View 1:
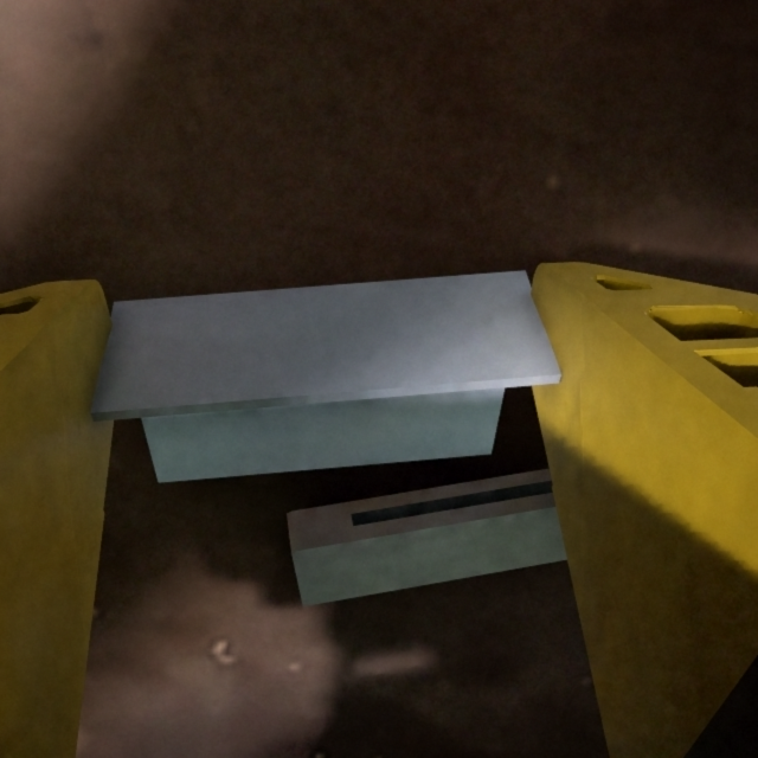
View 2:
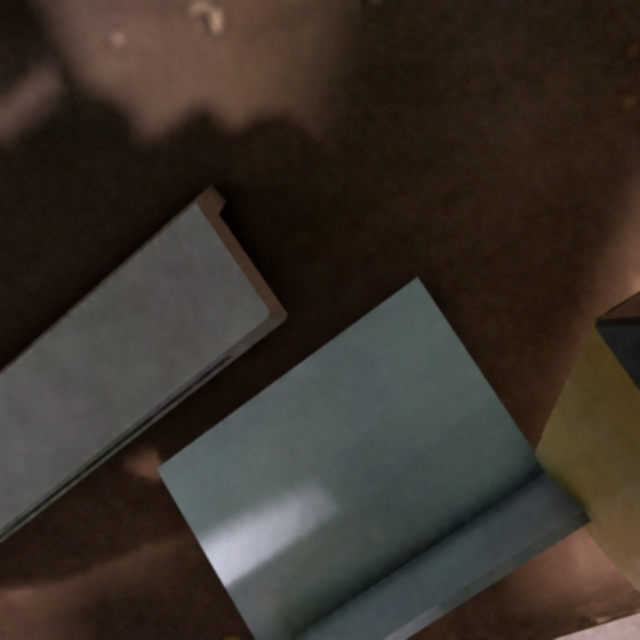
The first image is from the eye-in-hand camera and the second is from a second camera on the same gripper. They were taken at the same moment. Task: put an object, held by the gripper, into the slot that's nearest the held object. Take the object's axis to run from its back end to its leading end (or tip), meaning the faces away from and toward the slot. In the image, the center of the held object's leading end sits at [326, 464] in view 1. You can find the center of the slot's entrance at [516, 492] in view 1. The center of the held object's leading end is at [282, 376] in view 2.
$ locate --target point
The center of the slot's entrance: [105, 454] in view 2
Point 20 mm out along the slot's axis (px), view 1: [532, 424]
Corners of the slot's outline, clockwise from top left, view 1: [350, 513], [671, 460], [677, 471], [353, 526]
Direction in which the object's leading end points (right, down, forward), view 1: [0.02, 0.70, 0.72]
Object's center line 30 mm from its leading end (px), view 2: [388, 526]
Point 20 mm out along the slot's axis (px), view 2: [164, 558]
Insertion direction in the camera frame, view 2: [-0.56, -0.80, 0.20]
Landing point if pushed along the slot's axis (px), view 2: [262, 345]
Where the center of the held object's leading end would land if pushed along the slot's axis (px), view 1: [328, 484]
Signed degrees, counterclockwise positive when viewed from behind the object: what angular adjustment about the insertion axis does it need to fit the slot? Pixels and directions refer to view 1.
+5
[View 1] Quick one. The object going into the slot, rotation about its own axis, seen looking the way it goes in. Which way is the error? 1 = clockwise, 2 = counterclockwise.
1
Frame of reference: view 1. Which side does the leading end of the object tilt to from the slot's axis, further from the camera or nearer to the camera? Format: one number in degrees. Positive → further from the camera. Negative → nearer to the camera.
-5
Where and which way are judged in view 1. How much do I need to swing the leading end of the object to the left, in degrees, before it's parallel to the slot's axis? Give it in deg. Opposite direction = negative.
1
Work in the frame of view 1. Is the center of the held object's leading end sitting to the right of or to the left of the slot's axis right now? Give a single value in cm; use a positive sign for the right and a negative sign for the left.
-3.2
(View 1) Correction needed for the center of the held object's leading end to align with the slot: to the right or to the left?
Right
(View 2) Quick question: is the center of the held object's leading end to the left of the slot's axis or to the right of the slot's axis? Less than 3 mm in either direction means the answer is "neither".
Right
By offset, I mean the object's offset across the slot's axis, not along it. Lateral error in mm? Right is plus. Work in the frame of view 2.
31 mm
